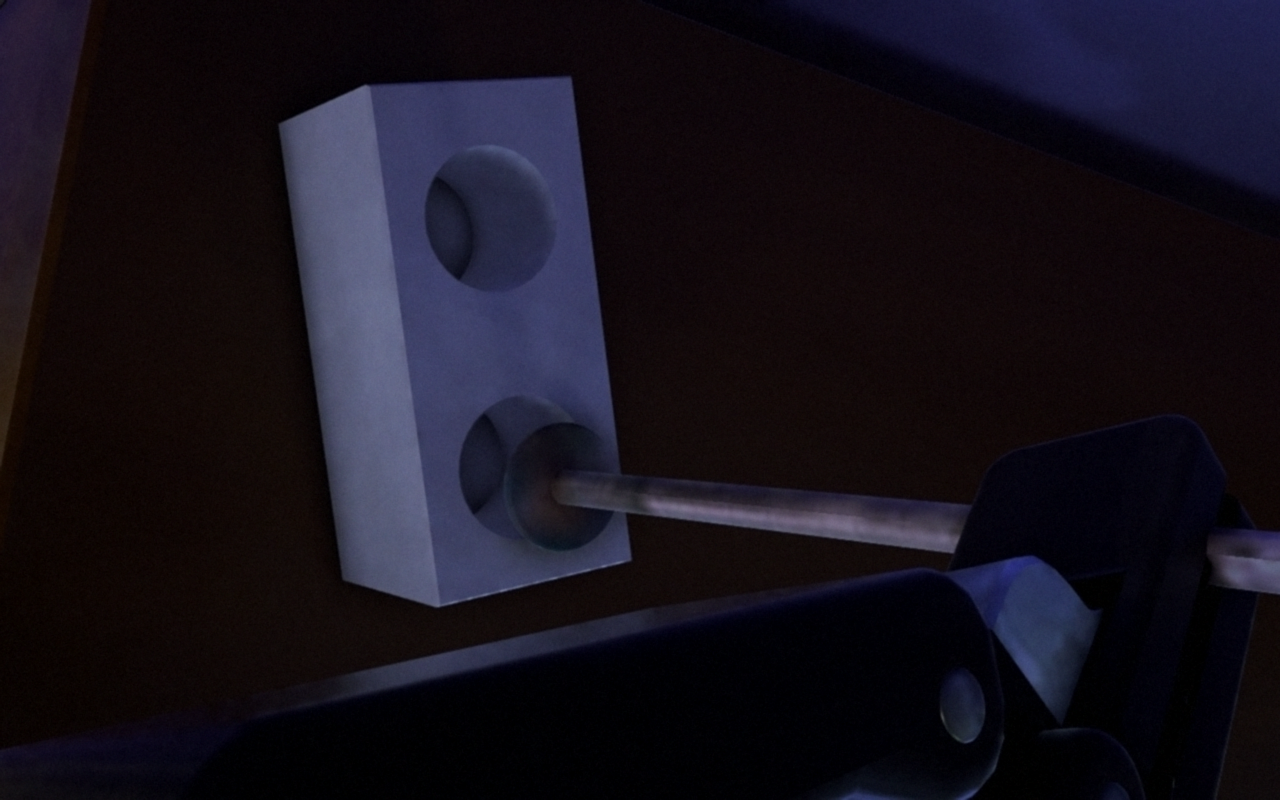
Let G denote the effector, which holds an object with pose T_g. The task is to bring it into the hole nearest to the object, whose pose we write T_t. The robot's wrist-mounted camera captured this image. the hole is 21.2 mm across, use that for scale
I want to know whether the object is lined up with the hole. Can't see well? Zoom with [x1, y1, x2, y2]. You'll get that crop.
[180, 190, 790, 800]
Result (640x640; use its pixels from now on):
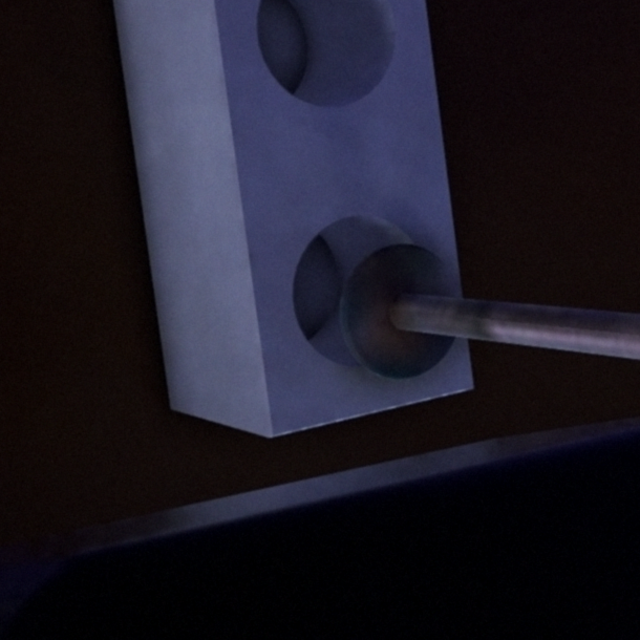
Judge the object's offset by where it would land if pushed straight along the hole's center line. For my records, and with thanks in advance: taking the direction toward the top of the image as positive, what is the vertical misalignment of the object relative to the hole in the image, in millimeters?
-2 mm
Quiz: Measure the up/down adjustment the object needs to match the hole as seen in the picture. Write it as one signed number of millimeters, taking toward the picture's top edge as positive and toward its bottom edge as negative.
+2 mm
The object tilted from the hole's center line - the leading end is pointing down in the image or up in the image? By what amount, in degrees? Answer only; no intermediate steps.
0°
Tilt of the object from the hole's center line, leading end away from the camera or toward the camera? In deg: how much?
Toward, 1°
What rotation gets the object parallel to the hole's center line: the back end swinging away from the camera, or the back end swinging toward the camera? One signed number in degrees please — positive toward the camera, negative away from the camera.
1
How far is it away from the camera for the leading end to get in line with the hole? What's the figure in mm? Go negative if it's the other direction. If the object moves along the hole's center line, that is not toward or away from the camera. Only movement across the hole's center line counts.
-5
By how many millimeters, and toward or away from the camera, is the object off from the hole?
5 mm away from the camera.
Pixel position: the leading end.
(397, 310)
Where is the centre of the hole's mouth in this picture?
(361, 291)
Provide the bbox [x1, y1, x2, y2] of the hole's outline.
[292, 215, 427, 367]
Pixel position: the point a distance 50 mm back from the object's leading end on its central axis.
(618, 334)
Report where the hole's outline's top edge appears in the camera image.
(369, 215)
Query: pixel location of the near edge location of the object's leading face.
(338, 305)
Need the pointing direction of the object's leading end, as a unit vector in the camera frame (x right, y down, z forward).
[-0.55, -0.01, 0.84]
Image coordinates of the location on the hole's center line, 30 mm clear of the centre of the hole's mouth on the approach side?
(474, 301)
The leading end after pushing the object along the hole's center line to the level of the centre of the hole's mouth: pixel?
(392, 310)
